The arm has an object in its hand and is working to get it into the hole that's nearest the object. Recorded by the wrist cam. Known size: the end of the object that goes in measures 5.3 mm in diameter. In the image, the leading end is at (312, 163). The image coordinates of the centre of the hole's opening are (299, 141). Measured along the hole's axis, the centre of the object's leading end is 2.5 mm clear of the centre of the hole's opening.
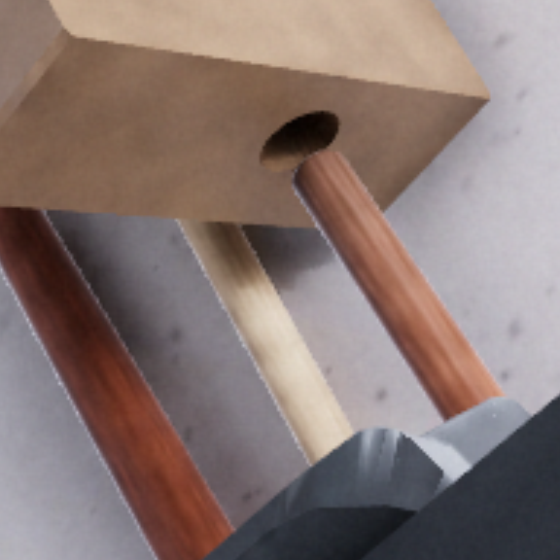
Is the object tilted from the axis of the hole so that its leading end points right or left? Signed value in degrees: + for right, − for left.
-2.3
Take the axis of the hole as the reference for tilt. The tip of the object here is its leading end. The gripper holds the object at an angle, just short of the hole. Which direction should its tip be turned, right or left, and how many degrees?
Right, 2.3 degrees
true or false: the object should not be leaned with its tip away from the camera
false
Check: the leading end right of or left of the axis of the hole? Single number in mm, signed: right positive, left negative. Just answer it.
0
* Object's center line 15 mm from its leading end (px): (409, 310)
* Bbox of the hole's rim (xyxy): [259, 111, 339, 171]
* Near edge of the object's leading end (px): (306, 153)
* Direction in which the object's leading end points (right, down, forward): [-0.52, -0.81, 0.26]
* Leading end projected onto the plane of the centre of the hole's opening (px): (298, 140)
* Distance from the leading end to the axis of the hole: 0 mm
